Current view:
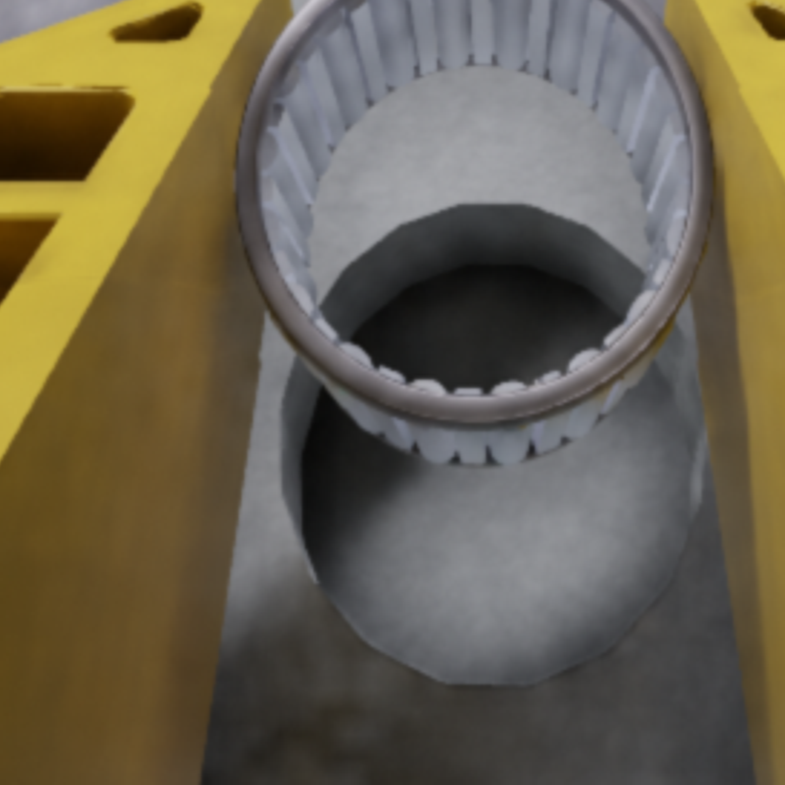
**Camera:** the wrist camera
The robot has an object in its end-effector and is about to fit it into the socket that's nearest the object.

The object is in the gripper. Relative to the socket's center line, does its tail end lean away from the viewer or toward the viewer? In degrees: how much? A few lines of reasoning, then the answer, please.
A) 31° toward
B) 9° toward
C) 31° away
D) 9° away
If it were straight, the object would be seen about 24° from end-on
It's seen about 15° from end-on
Its tail end leans 24 - 15 = 9° toward the viewer, so its leading end points away from the viewer
Answer: B
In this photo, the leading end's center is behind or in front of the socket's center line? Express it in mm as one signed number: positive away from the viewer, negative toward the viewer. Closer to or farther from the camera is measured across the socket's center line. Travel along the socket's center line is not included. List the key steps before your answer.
Leading end at [479, 237], socket at [491, 411]
Gap along the axis ≈ 16.2 mm
Pushed straight in, it lands at [484, 318]
Its miss has a component of 92.8 px away from the viewer
Scale that way ≈ 12.37 px/mm
Offset = 92.8 / 12.37 = 7.5 mm
Answer: 7.5
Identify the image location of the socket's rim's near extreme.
[510, 687]
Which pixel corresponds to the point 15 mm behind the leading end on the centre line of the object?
[475, 179]
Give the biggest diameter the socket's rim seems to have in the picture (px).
486
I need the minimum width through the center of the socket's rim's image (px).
423
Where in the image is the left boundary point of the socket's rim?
[278, 430]
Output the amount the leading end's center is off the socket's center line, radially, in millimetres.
7.5
